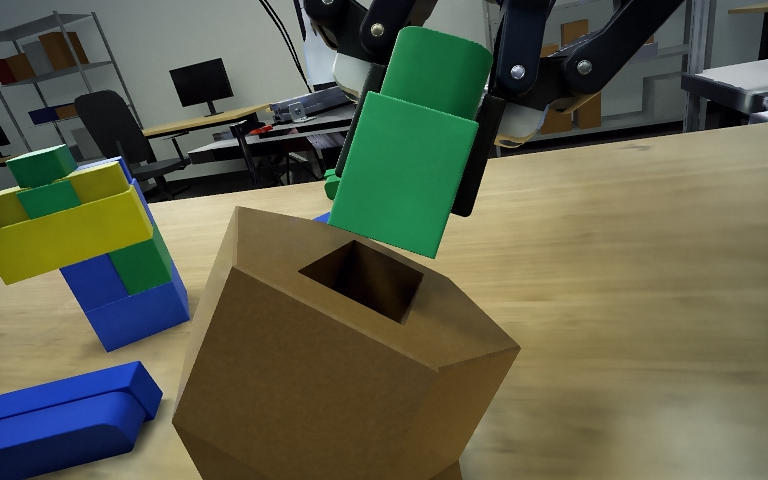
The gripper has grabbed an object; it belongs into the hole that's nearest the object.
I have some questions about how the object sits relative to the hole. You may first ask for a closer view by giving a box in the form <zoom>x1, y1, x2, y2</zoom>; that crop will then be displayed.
<zoom>150, 20, 530, 400</zoom>
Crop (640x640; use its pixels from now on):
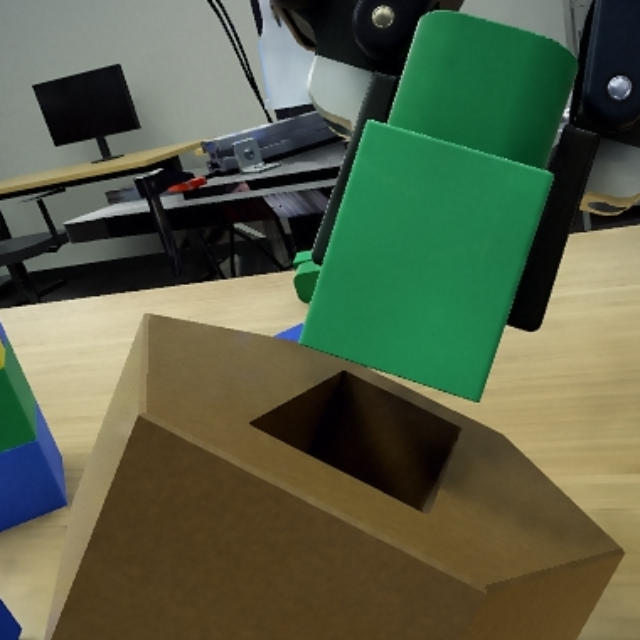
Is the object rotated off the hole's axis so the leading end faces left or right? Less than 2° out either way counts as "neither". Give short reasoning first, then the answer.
Leading end at (406, 367)
50 mm back along its center line: (482, 128)
If it were straight, that would be at (515, 133)
The difference has a component of 32.1 px left
At about 5.13 px/mm, that's 32.1 / 5.13 = 6.3 mm
Its tail end leans asin(6.3 / 50) = 7° that way, so its leading end points right
=> right
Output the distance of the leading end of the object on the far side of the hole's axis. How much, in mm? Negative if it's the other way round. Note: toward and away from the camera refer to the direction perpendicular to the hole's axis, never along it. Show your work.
Leading end at (406, 367), hole at (376, 426)
Gap along the axis ≈ 12.7 mm
Pushed straight in, it lands at (380, 421)
Its miss has a component of 6.0 px to the far side
Scale that way ≈ 1.33 px/mm
Offset = 6.0 / 1.33 = 4.5 mm
=> 4.5
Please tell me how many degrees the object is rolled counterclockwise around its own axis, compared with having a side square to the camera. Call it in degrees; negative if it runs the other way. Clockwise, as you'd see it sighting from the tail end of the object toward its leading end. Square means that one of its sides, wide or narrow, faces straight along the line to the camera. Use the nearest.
-5
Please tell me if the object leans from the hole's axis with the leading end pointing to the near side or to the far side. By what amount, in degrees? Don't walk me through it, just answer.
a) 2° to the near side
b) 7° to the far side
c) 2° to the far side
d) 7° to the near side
d
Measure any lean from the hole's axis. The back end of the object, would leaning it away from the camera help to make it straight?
No
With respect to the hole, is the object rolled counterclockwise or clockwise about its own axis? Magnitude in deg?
counterclockwise, 1°
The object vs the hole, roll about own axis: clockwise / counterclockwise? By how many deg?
counterclockwise, 1°
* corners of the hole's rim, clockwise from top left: (247, 423), (344, 369), (462, 427), (428, 515)
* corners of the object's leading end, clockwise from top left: (296, 343), (359, 343), (479, 382), (479, 403)
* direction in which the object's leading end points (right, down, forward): [-0.30, 0.95, 0.07]
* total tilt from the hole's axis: 10°
